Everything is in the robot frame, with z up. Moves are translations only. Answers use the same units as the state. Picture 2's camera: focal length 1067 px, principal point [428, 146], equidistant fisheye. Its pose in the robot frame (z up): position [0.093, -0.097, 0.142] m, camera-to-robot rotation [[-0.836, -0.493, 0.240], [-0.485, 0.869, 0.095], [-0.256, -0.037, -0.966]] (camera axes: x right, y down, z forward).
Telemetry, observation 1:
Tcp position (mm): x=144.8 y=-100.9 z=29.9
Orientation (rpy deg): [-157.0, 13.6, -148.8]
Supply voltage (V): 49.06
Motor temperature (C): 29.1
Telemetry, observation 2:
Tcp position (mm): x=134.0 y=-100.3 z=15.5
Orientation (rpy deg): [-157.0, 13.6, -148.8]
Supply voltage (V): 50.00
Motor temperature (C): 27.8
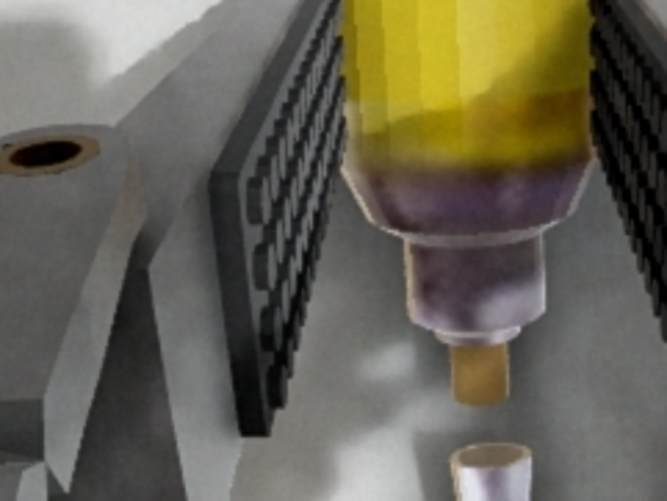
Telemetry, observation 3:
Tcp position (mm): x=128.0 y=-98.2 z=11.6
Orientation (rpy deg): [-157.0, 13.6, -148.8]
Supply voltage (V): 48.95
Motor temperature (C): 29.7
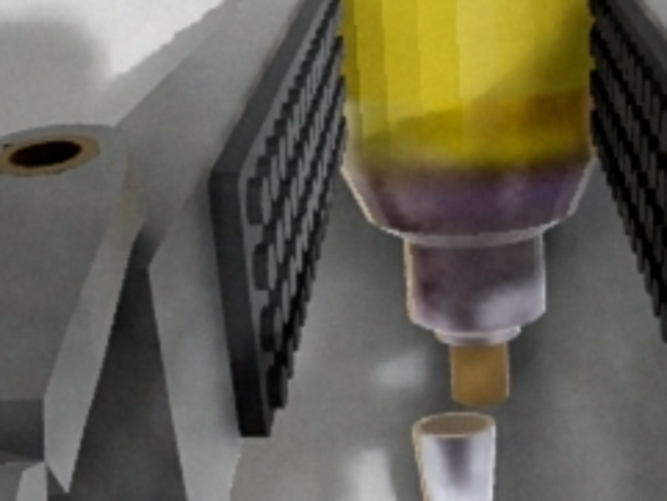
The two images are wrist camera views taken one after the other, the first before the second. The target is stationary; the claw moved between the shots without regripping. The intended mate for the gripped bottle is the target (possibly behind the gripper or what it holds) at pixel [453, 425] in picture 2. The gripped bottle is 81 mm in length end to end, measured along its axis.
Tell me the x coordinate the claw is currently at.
128.0
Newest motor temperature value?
29.7 C
